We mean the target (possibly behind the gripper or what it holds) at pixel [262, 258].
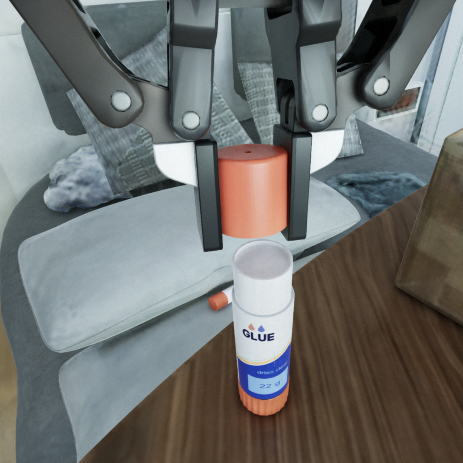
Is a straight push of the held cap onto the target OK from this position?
No. Tilt the held cap's back end 13 degrees towards the camera, pivoting on its bottom. Move the held cap 4.1 mm right and 3.3 mm towards the camera. Then slide it straight on.

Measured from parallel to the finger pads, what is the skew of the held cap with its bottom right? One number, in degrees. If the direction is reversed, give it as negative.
1

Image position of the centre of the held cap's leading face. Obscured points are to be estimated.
[250, 222]

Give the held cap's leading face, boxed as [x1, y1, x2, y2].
[214, 209, 287, 238]

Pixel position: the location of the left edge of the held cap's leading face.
[214, 223]

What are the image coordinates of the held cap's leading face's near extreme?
[250, 238]

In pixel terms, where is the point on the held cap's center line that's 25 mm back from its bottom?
[248, 154]
